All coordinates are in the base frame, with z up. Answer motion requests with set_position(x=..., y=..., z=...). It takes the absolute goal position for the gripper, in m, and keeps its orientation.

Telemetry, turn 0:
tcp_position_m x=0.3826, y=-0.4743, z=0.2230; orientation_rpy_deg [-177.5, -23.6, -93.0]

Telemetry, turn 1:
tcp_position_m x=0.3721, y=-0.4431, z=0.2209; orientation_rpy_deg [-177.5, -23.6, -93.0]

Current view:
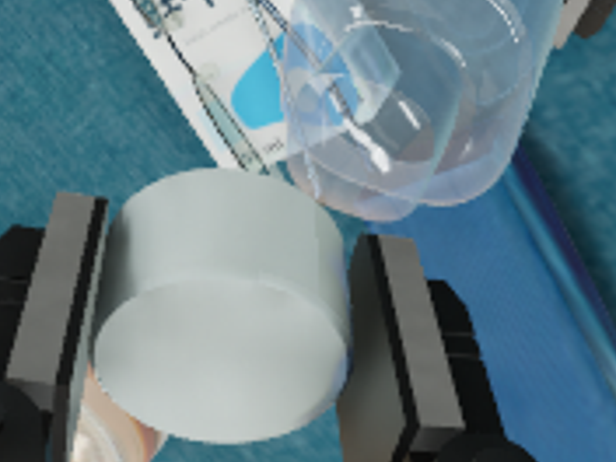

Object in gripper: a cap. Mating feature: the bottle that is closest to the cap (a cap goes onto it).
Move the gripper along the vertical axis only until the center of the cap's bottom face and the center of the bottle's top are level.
set_position(x=0.3721, y=-0.4431, z=0.1829)
